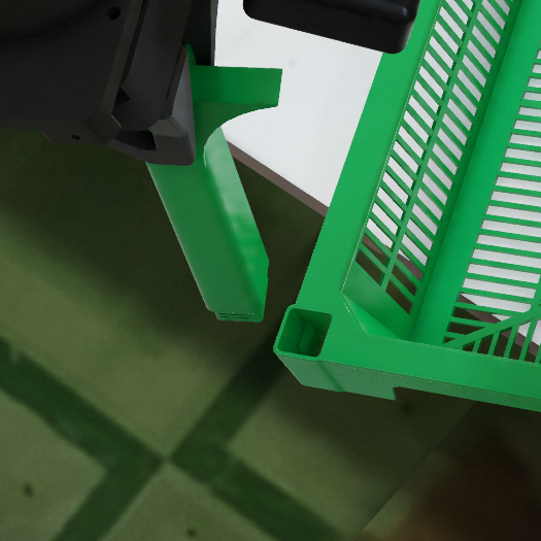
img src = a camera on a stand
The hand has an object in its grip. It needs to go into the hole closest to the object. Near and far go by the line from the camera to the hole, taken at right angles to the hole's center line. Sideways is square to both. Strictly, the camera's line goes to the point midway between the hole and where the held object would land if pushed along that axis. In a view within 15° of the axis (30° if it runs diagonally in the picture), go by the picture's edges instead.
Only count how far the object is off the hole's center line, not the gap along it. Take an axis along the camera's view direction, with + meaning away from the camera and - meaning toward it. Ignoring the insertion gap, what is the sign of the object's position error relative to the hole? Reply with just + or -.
+

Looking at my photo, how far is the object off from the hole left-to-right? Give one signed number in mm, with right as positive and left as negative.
-9 mm

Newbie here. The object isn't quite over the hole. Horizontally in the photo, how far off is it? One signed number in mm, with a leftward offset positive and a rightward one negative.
+9 mm

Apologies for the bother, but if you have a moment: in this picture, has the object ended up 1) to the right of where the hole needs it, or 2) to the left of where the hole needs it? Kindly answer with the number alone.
2

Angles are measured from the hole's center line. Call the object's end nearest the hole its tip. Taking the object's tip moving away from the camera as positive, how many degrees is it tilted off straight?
10°

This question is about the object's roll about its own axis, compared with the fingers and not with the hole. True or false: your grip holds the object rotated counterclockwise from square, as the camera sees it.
True

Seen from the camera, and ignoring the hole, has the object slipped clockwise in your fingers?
No

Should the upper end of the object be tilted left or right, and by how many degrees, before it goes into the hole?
Left, 8 degrees

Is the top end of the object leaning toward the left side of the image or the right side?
Right side

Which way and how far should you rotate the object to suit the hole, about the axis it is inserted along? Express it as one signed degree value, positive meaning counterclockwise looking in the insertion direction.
-12°

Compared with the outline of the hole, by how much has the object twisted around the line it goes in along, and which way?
Anticlockwise, 12°.

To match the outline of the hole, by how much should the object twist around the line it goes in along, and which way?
Clockwise, 12°.
